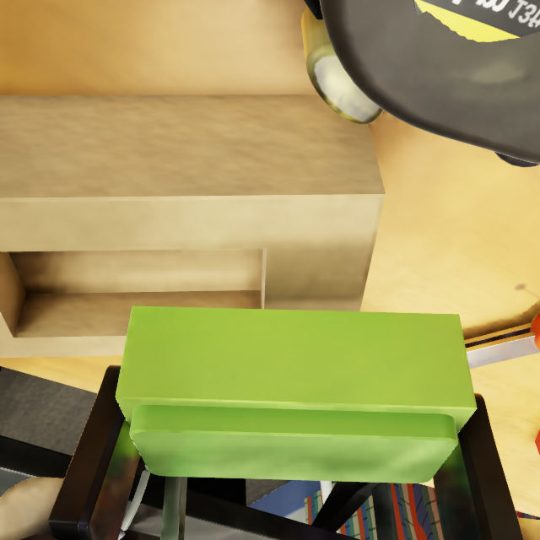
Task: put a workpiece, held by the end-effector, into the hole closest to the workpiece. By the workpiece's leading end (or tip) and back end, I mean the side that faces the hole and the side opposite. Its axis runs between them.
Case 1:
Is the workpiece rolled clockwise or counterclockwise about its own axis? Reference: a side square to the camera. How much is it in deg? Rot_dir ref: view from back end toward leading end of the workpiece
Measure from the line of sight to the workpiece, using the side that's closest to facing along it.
1.5° clockwise

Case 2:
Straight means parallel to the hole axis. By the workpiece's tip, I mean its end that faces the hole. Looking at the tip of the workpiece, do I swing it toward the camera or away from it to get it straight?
Away

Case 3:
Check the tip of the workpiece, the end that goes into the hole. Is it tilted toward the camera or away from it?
Toward the camera

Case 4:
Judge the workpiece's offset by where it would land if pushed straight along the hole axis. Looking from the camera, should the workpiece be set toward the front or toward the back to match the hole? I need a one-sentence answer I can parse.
It should be set toward the back.

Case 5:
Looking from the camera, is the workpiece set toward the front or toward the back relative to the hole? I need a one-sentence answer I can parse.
It is set toward the front.

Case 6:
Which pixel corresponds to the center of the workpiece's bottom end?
[291, 347]

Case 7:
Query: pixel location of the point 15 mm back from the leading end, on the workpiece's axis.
[290, 414]

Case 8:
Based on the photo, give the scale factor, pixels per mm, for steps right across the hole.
4.3

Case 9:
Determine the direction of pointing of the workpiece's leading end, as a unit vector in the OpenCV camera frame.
[0.03, -0.81, 0.58]

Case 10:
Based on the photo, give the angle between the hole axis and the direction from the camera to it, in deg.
51.9

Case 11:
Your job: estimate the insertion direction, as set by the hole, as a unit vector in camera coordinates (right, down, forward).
[-0.04, -0.75, 0.66]

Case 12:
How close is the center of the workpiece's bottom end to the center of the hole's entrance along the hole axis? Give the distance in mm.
18.9 mm

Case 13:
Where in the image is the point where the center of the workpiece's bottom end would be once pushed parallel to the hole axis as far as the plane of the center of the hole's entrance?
[286, 280]

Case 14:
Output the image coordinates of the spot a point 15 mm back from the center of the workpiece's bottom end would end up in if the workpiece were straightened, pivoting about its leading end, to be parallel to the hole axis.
[296, 411]

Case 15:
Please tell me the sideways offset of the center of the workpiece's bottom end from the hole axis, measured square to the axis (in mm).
37.6
